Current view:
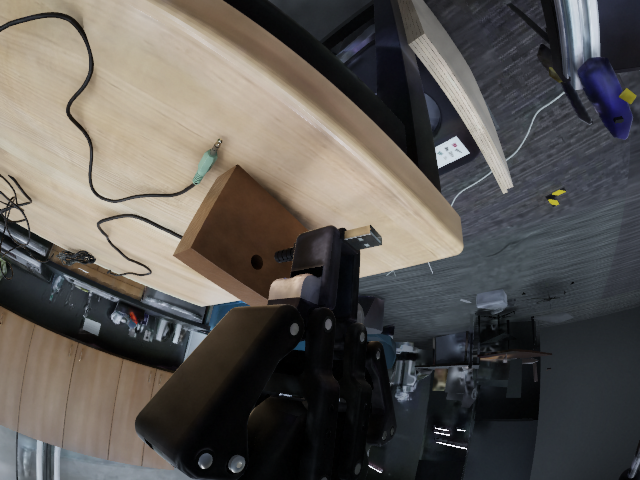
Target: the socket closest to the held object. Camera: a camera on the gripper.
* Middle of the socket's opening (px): (257, 262)
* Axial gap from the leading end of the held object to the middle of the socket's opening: 21 mm
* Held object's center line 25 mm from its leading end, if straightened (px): (313, 249)

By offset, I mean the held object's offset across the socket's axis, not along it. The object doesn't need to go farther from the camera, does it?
Yes, it does.
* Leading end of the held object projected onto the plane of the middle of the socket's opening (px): (253, 262)
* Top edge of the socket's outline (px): (255, 254)

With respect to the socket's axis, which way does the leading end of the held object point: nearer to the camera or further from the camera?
Nearer

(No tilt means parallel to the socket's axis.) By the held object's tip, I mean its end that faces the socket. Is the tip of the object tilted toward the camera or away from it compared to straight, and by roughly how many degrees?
Toward the camera, 4.5°
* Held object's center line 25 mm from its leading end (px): (315, 248)
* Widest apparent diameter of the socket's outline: 16 px
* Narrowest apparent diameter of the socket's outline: 12 px
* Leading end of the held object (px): (277, 257)
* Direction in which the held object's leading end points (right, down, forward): [-0.82, 0.20, 0.54]
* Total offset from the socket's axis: 3 mm
